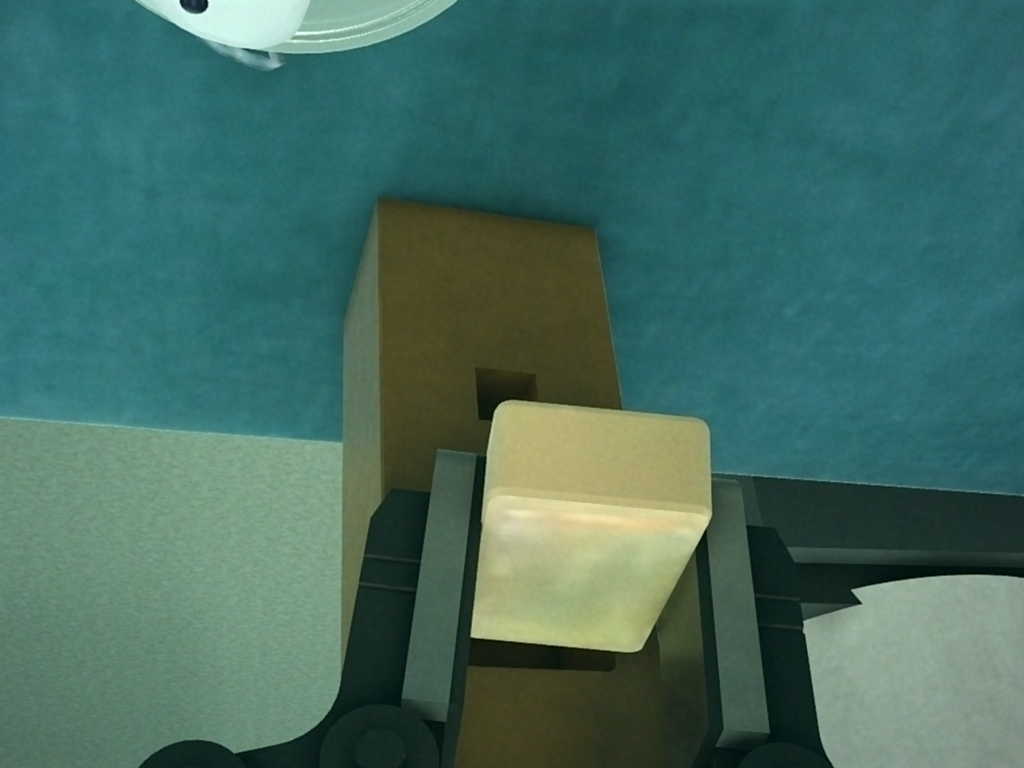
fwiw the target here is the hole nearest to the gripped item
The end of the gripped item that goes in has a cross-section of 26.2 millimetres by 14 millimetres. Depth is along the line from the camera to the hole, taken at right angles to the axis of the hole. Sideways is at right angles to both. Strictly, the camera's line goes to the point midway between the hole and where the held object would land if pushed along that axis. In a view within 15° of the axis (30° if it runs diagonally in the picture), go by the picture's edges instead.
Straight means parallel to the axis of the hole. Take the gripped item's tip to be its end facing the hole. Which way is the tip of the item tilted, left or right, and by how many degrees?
Right, 7 degrees
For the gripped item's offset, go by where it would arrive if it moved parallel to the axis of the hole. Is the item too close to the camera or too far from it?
Too close
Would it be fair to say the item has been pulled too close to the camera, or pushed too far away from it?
pulled
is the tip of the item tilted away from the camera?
yes
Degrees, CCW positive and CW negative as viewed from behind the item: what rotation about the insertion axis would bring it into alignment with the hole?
8°
